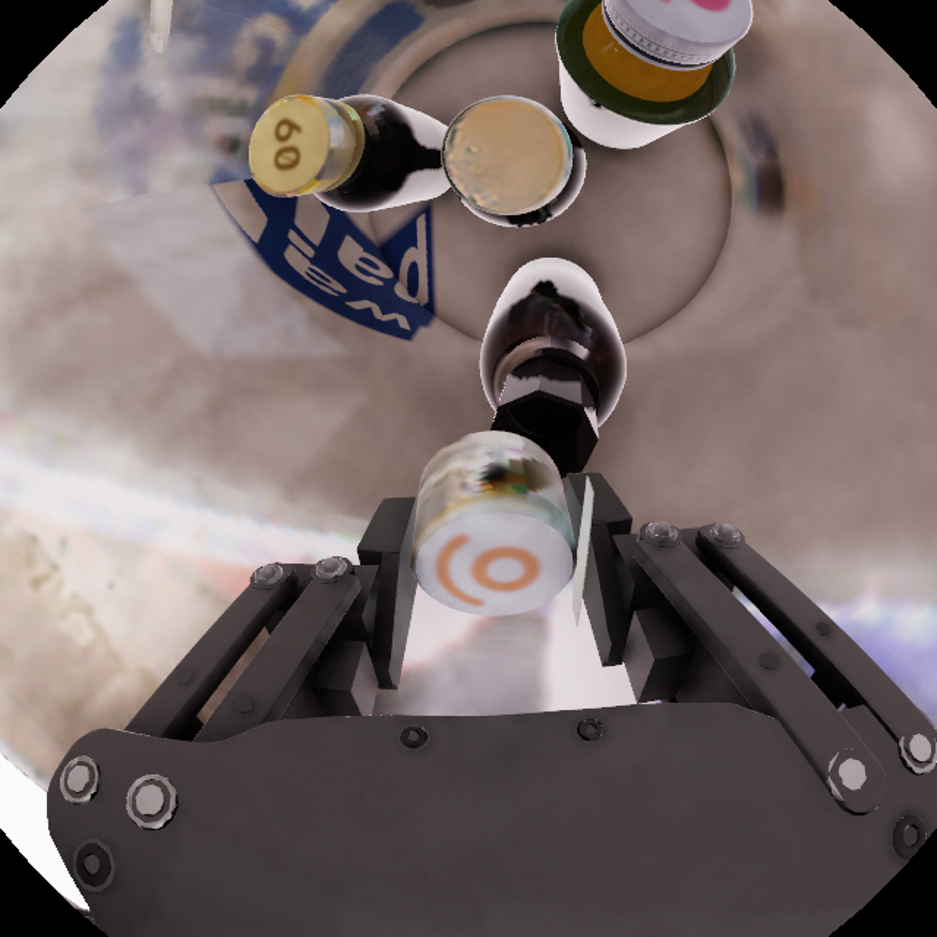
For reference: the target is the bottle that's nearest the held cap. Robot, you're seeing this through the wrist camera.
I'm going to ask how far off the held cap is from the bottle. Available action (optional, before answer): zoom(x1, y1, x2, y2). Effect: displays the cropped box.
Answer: zoom(320, 240, 670, 590)
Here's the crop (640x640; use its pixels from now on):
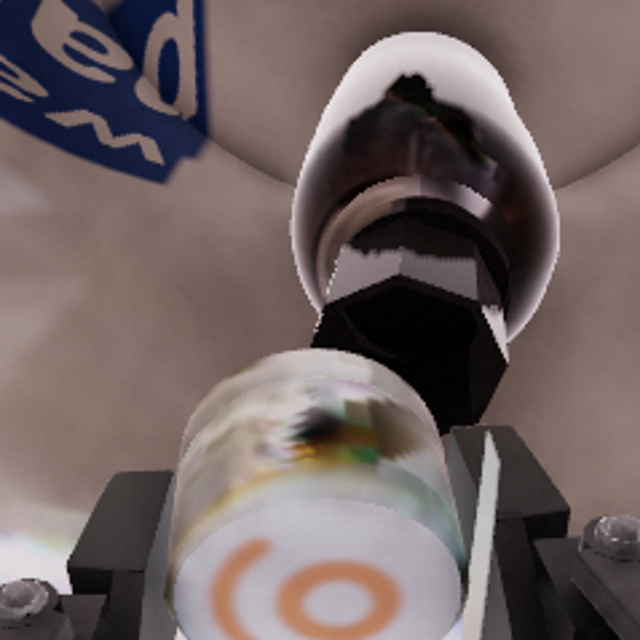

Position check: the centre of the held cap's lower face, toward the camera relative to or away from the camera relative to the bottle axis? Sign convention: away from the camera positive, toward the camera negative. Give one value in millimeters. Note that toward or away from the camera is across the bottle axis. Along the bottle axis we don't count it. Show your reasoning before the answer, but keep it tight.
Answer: Leading end at (312, 469), bottle at (404, 365)
Gap along the axis ≈ 15.9 mm
Pushed straight on, it lands at (331, 388)
Its miss has a component of 35.4 px away from the camera
Scale that way ≈ 6.22 px/mm
Offset = 35.4 / 6.22 = 5.7 mm
Final answer: 5.7

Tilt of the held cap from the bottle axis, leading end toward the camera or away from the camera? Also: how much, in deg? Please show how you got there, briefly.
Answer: If it were straight, the held cap would be seen about 43° from end-on
It's seen about 39° from end-on
Its tail end leans 43 - 39 = 4° toward the camera, so its leading end points away from the camera
Final answer: away, 4 deg

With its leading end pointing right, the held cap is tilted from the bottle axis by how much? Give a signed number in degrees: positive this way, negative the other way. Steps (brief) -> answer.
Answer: Leading end at (312, 469)
20 mm back along its center line: (317, 597)
If it were straight, that would be at (278, 604)
The difference has a component of 37.3 px right
At about 10.26 px/mm, that's 37.3 / 10.26 = 3.6 mm
Its tail end leans asin(3.6 / 20) = 10° that way, so its leading end points left
Final answer: -10

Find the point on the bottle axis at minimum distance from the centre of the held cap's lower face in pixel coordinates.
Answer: (396, 446)
